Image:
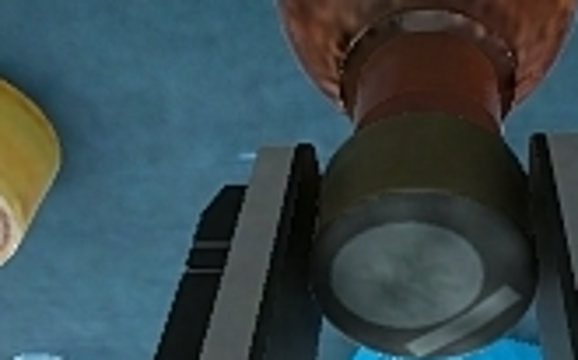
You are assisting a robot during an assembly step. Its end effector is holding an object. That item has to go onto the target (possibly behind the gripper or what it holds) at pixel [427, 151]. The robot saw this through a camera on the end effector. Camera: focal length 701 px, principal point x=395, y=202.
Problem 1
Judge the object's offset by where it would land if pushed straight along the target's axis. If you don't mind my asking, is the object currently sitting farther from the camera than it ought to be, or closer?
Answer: closer
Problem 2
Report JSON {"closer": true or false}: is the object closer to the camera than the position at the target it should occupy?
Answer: {"closer": true}
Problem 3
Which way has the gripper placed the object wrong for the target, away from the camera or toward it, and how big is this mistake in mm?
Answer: Toward the camera, 2.5 mm.
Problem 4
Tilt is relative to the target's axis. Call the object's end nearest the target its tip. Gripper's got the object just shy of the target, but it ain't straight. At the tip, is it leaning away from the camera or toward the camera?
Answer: Away
